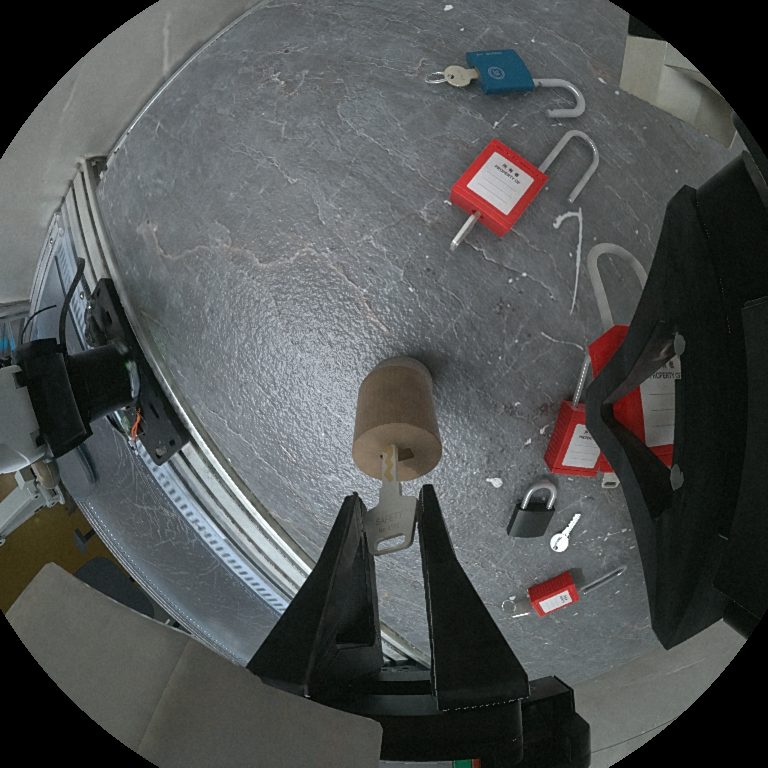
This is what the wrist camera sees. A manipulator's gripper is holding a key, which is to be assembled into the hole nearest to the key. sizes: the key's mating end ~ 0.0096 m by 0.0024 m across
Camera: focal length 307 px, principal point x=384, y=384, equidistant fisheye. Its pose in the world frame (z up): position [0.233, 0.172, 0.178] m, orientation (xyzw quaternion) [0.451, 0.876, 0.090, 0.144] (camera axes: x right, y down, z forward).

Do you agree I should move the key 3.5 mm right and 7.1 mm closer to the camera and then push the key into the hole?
No. That move goes the wrong way. Swing the key's rear end 3° farther from the camera, pivoting on its leading end. Turn it 11° clockwise, as seen from its rear end. Shift the key 3.5 mm right and 7.1 mm farther from the camera. Then guide it straight in.
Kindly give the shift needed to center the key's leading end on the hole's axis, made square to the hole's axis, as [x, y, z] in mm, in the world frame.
[3.6, 6.4, -2.9]
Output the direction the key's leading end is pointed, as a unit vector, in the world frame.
[-0.15, -0.29, -0.94]
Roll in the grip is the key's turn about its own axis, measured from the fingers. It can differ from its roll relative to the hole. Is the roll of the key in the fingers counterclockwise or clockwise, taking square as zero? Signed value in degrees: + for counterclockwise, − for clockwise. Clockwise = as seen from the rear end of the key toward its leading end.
17
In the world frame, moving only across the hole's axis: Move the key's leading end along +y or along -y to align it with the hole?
+y
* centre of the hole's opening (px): x=397, y=456
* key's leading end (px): x=389, y=447
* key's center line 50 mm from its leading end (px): x=390, y=545
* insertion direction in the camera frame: [0.00, -0.60, 0.80]
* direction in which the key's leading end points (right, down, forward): [0.01, -0.56, 0.83]
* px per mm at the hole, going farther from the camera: 1.3
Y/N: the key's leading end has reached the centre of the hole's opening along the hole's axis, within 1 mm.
yes
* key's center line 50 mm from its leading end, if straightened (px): x=390, y=548
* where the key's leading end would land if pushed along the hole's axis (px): x=389, y=446
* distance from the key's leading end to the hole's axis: 7.9 mm
